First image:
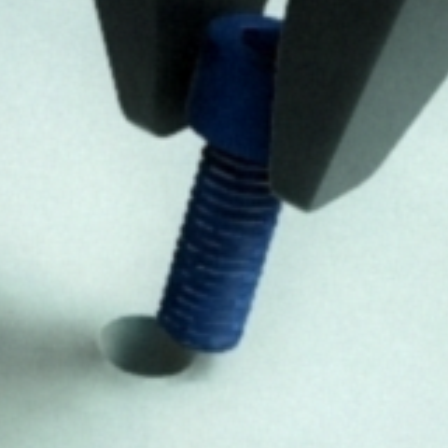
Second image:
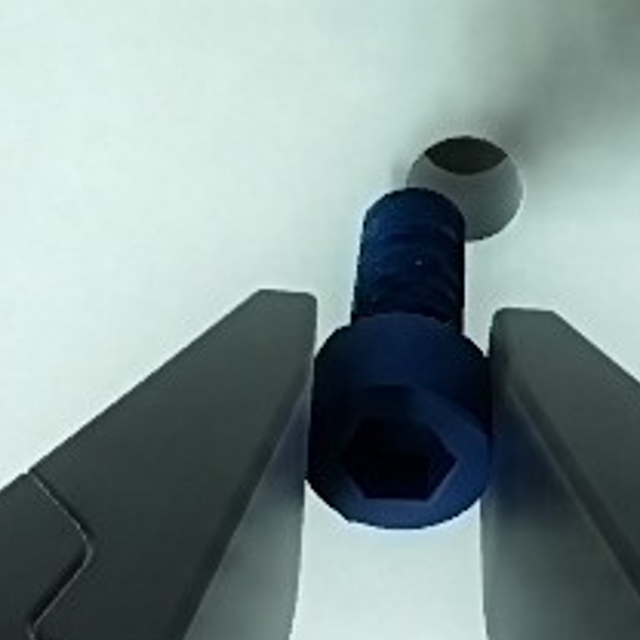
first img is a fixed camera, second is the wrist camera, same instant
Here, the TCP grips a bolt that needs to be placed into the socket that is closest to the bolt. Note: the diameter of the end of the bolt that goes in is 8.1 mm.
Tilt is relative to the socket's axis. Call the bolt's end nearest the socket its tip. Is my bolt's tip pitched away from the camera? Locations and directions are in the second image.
No.

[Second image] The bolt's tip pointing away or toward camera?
toward

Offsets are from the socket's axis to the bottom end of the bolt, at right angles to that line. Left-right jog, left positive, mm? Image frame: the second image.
-3.8 mm

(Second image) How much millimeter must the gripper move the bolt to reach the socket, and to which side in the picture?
3.8 mm to the right

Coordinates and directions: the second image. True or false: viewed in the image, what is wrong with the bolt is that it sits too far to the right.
False

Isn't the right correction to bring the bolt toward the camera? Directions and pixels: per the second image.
Yes

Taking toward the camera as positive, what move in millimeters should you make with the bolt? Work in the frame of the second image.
2.1 mm
